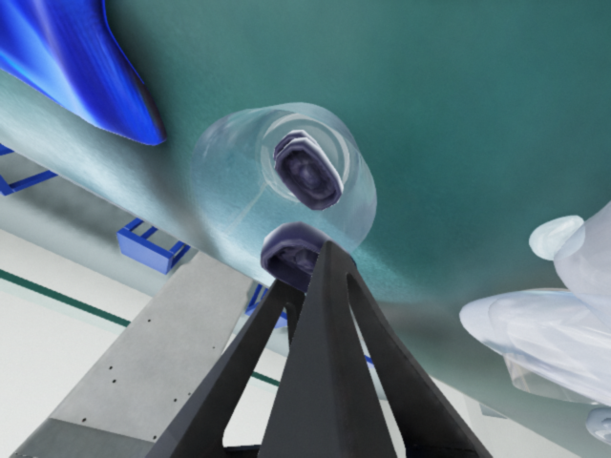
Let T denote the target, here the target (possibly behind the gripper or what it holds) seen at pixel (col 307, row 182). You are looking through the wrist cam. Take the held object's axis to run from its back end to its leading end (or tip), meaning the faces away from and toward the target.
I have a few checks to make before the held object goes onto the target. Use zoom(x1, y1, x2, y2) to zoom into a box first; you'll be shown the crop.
zoom(220, 120, 420, 320)
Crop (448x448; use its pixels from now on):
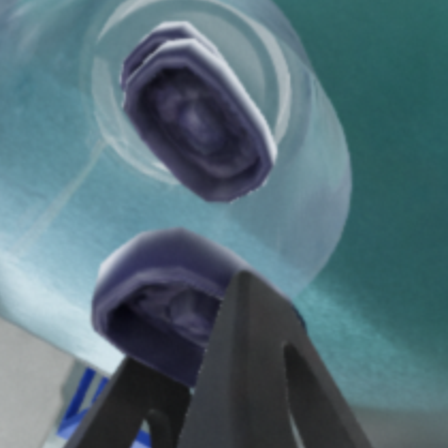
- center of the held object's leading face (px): (205, 298)
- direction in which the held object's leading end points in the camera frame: [0.03, -0.69, 0.72]
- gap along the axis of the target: 47.0 mm
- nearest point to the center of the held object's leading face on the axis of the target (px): (147, 247)

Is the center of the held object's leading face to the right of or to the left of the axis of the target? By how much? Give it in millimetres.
right, 16.1 mm

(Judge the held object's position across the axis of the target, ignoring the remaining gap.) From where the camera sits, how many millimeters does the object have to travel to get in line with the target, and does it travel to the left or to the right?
16.1 mm, to the left

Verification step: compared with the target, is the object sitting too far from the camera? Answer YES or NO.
YES

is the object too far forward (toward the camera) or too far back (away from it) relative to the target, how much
too far back, 9.7 mm

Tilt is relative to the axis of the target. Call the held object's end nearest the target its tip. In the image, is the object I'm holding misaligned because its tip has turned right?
No

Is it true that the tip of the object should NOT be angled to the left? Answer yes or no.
yes
